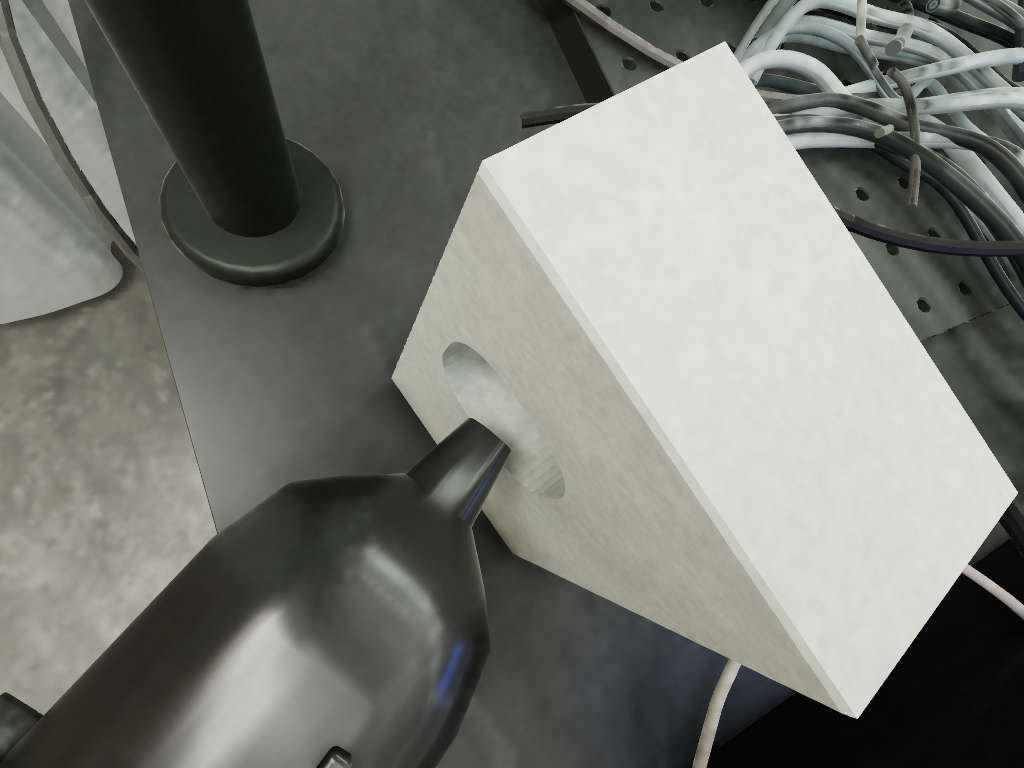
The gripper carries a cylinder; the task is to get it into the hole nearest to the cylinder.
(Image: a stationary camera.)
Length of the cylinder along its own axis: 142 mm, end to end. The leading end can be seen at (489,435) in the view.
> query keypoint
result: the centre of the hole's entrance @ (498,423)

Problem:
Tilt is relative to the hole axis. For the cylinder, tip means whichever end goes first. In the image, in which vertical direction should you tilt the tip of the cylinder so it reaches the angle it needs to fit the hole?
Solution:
Down

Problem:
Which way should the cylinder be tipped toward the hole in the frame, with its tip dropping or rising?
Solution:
dropping

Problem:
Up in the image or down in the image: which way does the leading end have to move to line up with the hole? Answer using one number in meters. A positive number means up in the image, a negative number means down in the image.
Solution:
+0.0007

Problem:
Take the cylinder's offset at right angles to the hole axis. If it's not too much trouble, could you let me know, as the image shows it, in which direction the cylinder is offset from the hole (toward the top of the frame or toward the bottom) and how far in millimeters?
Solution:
Toward the bottom of the frame, 0.7 mm

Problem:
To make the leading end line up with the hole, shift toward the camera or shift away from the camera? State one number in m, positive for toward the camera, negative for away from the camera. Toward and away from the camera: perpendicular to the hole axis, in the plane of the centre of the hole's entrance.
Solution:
-0.0003

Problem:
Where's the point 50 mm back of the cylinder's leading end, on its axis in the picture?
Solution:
(282,696)

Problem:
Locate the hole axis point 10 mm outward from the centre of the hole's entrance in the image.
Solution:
(452,456)

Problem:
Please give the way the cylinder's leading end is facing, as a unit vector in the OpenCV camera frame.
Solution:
[0.60, -0.75, 0.27]

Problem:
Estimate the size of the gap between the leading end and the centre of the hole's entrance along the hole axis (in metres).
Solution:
0.0027 m

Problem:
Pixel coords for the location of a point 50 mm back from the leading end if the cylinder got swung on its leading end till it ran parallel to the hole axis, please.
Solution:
(211,636)

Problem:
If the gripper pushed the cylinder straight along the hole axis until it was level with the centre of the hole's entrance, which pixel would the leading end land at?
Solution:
(501,426)
